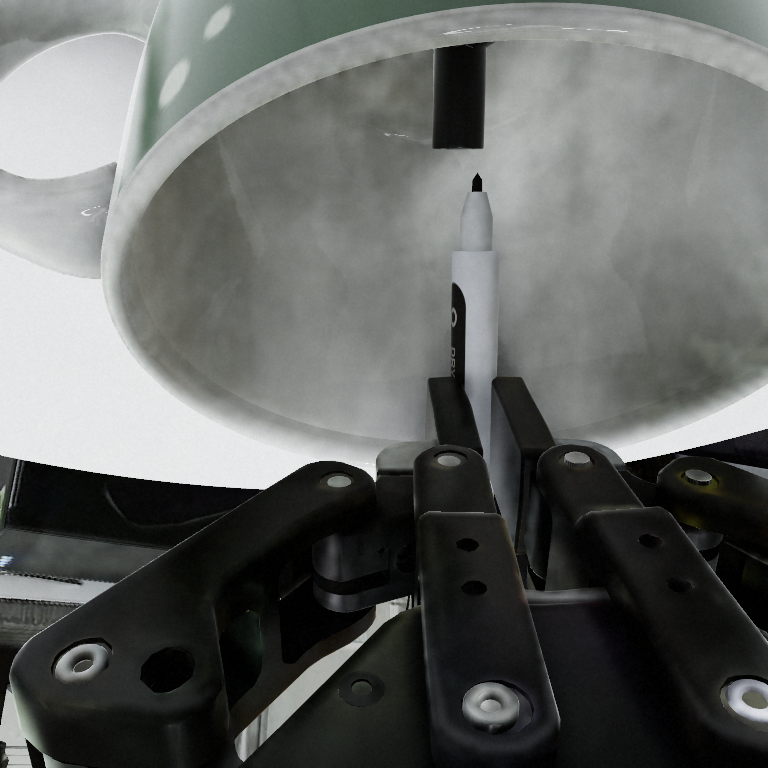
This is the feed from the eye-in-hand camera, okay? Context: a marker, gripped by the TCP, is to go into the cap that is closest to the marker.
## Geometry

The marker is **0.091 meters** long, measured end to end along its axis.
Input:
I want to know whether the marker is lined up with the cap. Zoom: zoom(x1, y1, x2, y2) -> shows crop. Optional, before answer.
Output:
zoom(420, 100, 650, 330)
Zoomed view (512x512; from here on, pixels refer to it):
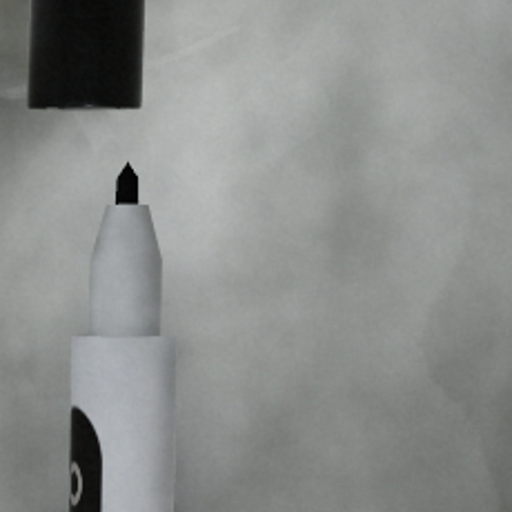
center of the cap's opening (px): (84, 109)
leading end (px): (127, 161)
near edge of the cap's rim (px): (83, 108)
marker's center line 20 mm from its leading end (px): (123, 378)
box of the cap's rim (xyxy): [42, 108, 126, 110]
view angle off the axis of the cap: 89 degrees
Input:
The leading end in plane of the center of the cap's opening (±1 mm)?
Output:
no
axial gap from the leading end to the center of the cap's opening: 4.5 mm
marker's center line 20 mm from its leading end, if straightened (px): (121, 377)
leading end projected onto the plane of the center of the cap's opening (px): (129, 110)
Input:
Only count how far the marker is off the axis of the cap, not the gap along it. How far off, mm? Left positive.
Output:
-4.1 mm
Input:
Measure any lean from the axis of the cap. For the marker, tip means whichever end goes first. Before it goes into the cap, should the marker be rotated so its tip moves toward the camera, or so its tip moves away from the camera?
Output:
It should be rotated so its tip moves toward the camera.
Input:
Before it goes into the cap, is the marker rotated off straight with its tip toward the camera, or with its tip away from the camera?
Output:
It's rotated with its tip away from the camera.
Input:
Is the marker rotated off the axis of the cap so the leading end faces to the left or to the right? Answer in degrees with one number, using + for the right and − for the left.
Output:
-1
